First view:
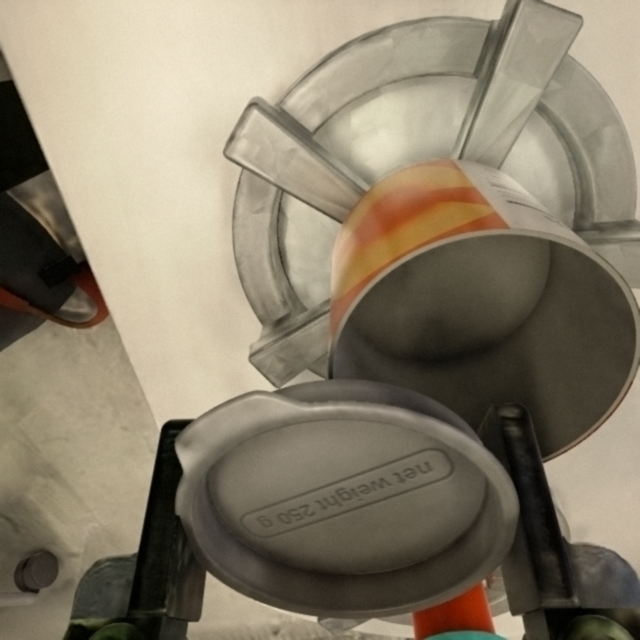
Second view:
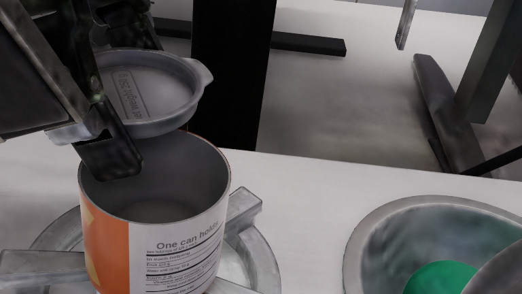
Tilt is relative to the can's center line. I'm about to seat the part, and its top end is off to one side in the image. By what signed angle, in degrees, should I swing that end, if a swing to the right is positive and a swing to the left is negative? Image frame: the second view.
1.6°
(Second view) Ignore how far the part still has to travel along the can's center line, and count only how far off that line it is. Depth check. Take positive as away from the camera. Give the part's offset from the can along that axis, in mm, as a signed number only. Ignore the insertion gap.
+33.2
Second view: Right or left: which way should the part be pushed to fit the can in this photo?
It should be pushed to the right.
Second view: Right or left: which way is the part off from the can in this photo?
It's off to the left.
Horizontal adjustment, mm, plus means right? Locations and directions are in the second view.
11.2 mm
